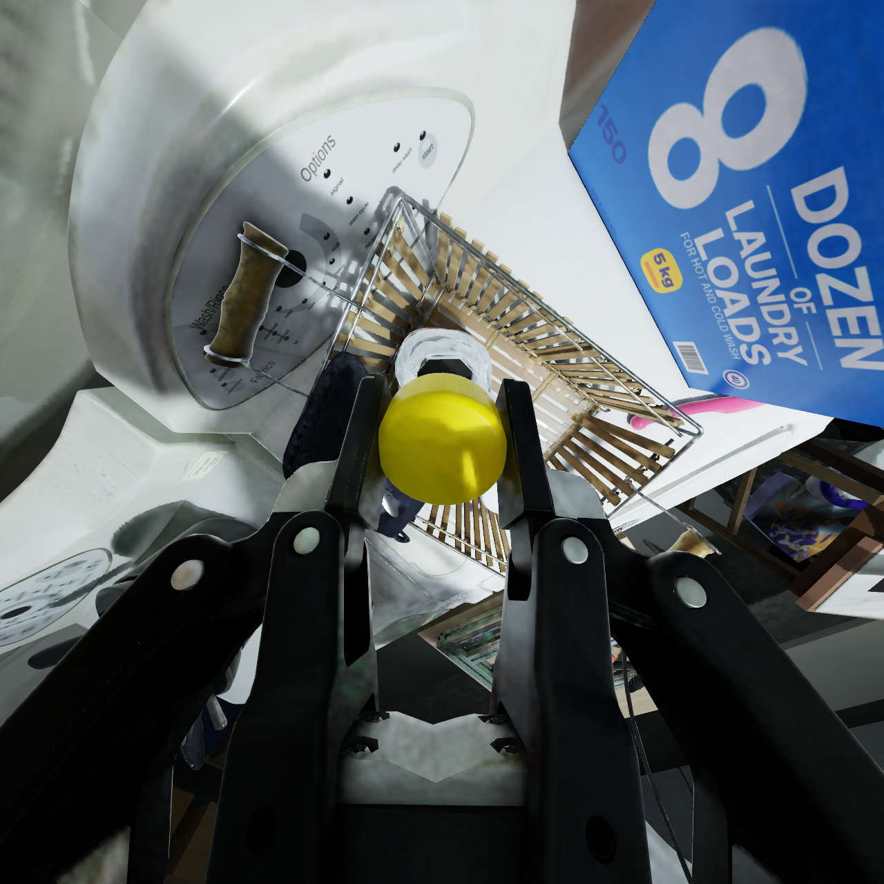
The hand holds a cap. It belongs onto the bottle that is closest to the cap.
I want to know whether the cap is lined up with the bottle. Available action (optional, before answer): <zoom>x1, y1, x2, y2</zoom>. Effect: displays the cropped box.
<zoom>340, 290, 580, 530</zoom>
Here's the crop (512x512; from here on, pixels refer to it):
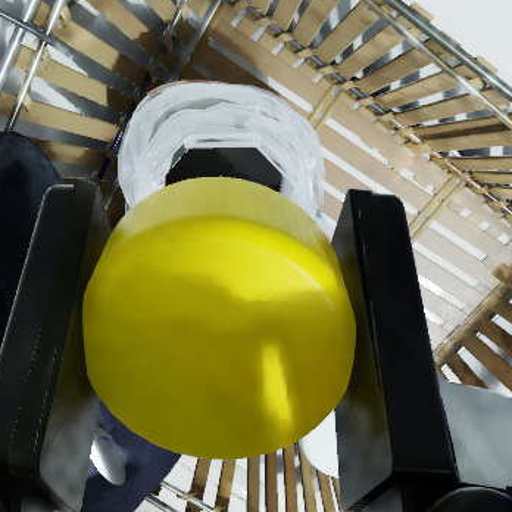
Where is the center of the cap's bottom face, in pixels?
(220, 297)
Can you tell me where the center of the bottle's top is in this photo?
(224, 229)
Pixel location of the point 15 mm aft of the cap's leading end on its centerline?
(217, 354)
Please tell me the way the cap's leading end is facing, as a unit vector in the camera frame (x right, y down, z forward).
[0.03, -0.51, 0.86]
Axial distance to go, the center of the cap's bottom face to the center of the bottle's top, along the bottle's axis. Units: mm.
Can't tell exactly from nearly end-on: probably 7 to 18 mm. A look from the side would help.
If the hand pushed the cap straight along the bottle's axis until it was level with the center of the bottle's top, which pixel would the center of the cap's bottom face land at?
(223, 270)
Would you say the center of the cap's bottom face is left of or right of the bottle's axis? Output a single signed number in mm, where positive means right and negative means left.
0
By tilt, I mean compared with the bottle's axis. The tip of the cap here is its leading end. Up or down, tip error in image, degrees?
Up 8°
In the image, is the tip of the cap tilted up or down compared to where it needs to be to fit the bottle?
up
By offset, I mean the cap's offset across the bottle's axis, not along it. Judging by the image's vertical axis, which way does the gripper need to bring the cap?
Up
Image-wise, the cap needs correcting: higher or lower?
Higher
